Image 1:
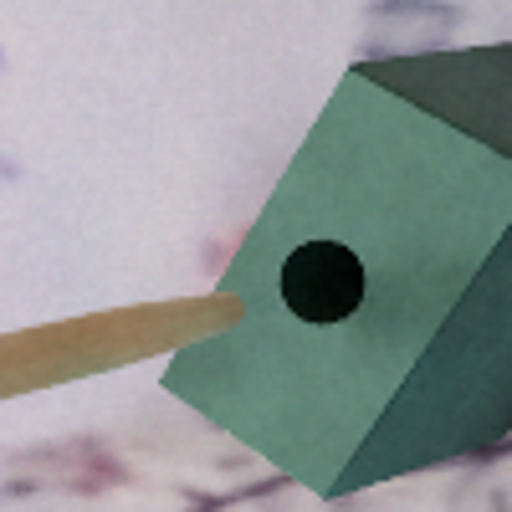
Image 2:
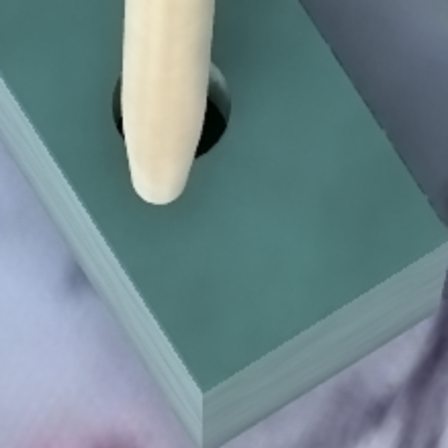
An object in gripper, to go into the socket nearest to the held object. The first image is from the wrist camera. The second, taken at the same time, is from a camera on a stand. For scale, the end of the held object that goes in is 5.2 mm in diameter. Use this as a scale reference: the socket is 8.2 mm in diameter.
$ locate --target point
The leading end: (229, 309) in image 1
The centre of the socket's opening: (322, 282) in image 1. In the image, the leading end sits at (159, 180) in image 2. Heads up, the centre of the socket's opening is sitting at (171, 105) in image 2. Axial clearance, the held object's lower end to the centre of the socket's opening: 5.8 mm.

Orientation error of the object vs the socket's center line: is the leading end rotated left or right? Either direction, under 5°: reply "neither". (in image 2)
neither
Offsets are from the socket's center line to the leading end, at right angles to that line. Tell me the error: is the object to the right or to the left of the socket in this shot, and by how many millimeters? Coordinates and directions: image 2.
To the left, 0.9 millimeters
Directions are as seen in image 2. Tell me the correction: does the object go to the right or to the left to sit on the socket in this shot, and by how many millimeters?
To the right, 0.9 millimeters
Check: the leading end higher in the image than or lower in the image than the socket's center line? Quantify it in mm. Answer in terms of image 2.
6.2 mm lower
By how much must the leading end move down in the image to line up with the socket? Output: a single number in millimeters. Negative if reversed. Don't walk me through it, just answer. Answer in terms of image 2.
-6.2
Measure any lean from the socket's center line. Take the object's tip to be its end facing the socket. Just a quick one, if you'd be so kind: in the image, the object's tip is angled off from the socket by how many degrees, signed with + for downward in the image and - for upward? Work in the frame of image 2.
+4°
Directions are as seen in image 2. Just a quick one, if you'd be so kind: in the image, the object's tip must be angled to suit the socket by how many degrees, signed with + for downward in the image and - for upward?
-4°
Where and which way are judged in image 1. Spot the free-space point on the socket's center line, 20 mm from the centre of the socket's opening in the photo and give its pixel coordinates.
(210, 309)
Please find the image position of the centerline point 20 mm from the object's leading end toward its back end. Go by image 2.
(163, 114)
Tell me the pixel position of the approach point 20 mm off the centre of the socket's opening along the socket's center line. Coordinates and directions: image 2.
(170, 57)
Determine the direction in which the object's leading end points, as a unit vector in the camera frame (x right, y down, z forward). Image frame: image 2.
[0.02, 0.25, 0.97]
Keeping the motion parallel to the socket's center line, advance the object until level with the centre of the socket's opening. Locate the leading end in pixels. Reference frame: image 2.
(159, 193)
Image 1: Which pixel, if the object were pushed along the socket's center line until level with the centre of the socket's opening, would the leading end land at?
(261, 301)
